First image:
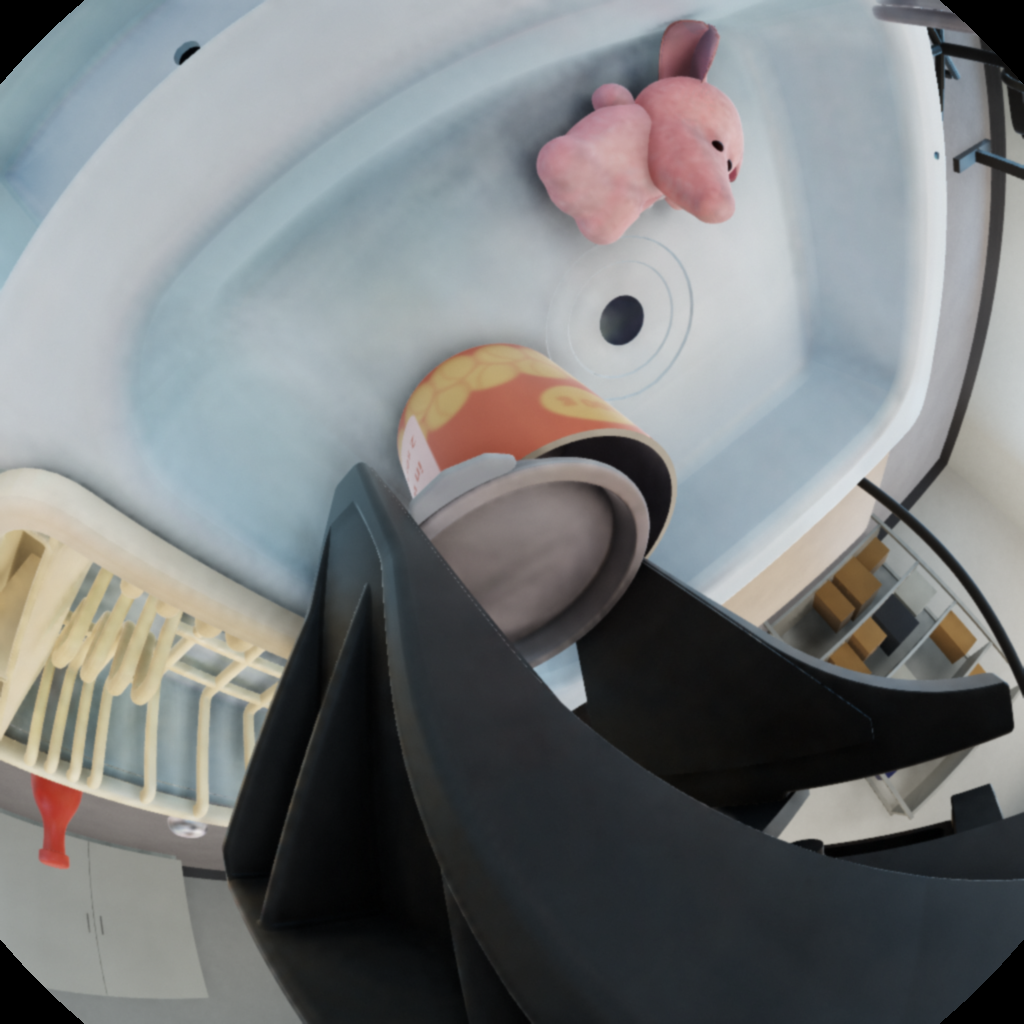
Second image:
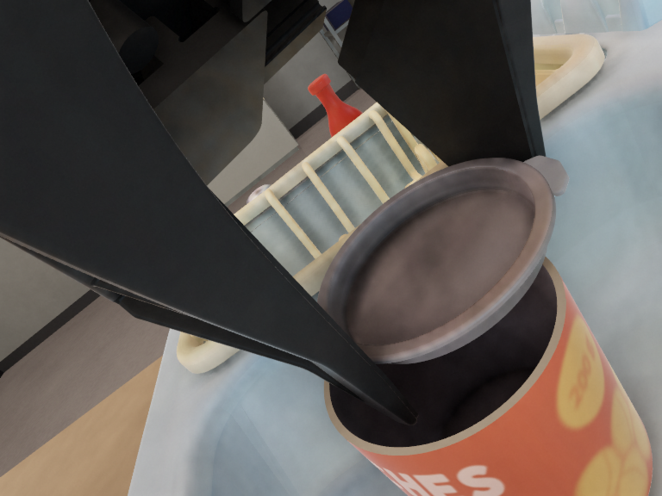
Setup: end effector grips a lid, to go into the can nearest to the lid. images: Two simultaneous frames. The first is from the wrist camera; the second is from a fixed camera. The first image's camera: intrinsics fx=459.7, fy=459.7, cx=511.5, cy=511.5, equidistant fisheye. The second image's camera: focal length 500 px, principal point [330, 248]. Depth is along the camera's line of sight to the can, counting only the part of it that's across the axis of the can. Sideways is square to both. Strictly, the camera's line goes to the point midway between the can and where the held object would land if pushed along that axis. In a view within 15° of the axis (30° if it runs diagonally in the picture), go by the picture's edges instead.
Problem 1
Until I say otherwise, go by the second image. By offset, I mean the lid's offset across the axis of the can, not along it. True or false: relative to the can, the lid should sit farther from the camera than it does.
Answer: False
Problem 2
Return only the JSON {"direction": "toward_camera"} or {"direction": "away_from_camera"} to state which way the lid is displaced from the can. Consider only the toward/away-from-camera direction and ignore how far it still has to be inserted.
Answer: {"direction": "away_from_camera"}
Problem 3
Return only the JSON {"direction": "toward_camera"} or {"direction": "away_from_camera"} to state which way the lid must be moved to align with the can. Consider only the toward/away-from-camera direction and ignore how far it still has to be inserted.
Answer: {"direction": "toward_camera"}
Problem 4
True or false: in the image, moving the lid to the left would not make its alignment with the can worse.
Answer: True
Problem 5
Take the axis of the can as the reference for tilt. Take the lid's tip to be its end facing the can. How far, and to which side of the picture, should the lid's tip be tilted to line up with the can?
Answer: 2° to the left
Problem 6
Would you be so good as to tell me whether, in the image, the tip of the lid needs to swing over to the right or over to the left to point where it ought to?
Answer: It needs to swing 2° over to the left.
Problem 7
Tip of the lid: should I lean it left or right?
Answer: Left.
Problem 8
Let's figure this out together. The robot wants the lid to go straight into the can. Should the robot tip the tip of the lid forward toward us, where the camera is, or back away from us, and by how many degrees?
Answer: Forward toward us, 3 degrees.
